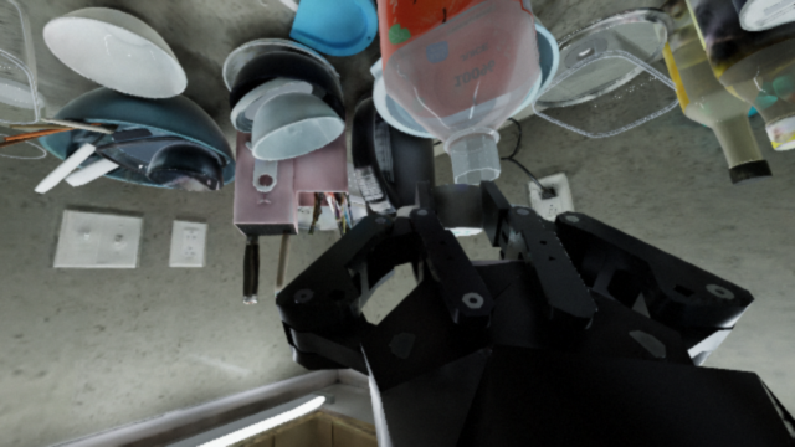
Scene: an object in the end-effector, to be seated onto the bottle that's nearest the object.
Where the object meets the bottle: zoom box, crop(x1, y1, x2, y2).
crop(350, 120, 540, 310)
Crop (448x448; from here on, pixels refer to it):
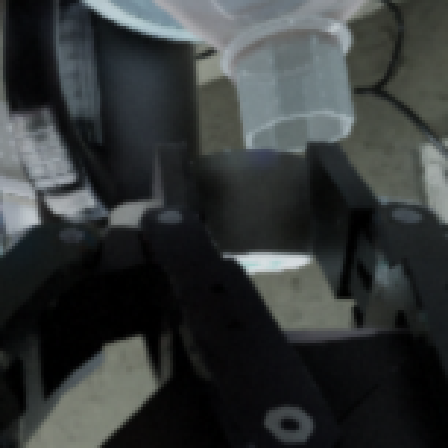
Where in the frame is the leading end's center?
[241, 169]
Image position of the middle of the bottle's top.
[298, 134]
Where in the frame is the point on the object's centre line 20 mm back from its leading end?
[244, 249]
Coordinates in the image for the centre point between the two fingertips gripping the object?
[241, 180]
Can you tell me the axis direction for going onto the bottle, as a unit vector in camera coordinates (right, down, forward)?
[-0.07, -0.97, 0.23]
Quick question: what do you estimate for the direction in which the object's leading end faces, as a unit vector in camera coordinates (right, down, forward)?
[0.00, -0.98, 0.20]
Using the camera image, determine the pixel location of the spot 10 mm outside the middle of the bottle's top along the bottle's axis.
[303, 173]
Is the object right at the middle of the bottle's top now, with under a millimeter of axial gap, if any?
No
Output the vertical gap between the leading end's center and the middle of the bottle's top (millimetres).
7.0 mm
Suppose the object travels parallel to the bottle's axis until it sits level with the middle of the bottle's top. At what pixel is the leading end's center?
[237, 143]
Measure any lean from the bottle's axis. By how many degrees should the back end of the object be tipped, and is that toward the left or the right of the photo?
4°, toward the right.
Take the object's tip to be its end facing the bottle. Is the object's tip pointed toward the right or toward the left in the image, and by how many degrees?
Toward the right, 4°
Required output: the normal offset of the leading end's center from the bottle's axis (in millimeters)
14.6 mm
